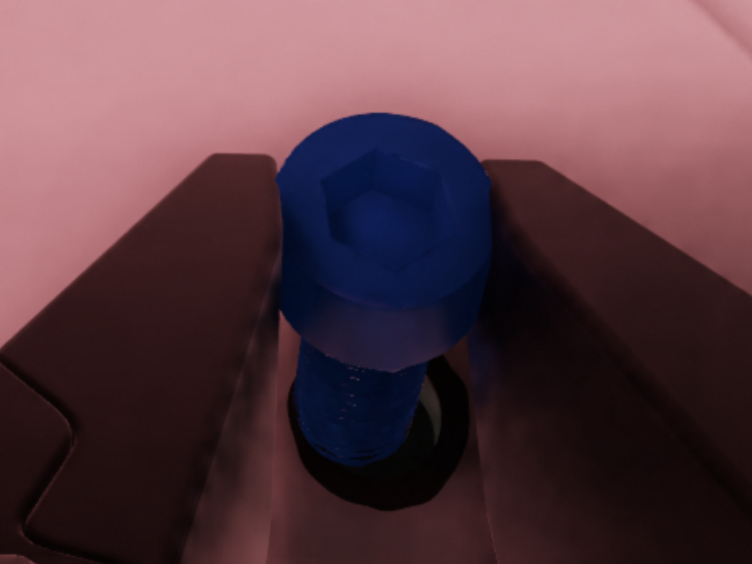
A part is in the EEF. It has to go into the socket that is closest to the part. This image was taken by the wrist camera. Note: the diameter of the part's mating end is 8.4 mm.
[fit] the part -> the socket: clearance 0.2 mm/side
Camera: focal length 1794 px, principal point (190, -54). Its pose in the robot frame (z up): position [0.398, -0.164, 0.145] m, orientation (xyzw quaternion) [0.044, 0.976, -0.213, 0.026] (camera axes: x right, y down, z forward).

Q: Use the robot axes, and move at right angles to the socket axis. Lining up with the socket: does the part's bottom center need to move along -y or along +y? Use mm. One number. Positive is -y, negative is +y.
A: -0.2
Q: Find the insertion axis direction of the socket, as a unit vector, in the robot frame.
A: [0.00, 0.00, -1.00]
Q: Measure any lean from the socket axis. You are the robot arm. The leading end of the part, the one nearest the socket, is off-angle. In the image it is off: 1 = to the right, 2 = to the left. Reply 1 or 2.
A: 2
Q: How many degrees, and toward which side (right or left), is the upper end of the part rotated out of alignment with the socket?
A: 4° to the right
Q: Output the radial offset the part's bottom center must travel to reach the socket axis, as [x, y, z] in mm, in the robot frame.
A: [-1.8, 0.2, 0.0]
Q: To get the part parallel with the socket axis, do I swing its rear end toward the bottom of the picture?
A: Yes
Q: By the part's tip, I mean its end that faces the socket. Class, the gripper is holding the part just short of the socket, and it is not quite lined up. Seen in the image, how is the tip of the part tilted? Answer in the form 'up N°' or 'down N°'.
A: down 13°
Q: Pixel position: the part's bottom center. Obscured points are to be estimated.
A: (352, 408)
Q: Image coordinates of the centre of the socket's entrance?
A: (378, 414)
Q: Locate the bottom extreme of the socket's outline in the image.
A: (381, 479)
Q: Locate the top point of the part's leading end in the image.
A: (349, 352)
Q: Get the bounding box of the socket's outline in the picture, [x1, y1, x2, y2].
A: [316, 351, 442, 479]
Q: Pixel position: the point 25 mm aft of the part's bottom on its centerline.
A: (382, 234)
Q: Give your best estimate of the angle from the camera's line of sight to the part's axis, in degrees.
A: 24 degrees
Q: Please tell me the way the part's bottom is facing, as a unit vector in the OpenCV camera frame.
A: [0.00, 0.61, 0.79]
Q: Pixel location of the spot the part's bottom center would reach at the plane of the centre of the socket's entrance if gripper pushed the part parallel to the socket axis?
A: (352, 414)
